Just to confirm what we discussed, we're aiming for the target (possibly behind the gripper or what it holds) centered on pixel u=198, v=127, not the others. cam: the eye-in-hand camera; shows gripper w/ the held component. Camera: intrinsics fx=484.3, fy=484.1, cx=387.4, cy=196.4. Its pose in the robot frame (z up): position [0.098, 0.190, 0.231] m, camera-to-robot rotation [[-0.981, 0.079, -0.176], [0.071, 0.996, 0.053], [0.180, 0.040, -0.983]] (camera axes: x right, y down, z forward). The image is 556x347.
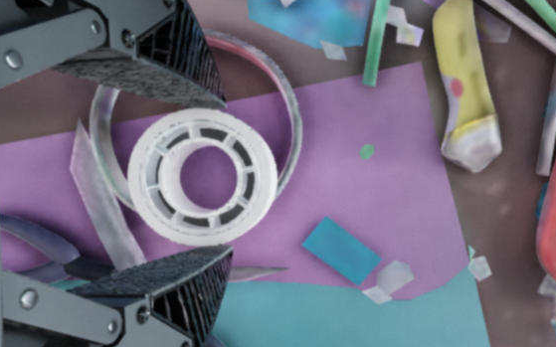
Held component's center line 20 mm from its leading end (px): [201, 177]

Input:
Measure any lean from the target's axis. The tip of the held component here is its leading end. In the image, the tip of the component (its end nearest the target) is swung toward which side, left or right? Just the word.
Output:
right

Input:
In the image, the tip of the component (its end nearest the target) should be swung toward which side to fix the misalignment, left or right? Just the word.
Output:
left
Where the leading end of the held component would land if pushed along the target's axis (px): [216, 177]

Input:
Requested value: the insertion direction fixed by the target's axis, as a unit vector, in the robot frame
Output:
[0.00, 0.00, -1.00]

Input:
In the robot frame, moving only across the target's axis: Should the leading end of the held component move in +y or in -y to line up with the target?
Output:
-y
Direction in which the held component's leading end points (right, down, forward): [-0.13, -0.04, 0.99]

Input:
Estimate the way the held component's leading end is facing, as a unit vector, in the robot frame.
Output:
[-0.05, 0.00, -1.00]
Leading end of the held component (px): [213, 177]

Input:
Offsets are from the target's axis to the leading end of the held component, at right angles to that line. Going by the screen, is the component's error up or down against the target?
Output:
The error is down on the screen.

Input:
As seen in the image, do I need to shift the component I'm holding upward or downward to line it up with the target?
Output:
upward

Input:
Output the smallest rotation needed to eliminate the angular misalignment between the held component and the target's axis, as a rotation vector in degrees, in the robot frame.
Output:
[0, -3, 0]
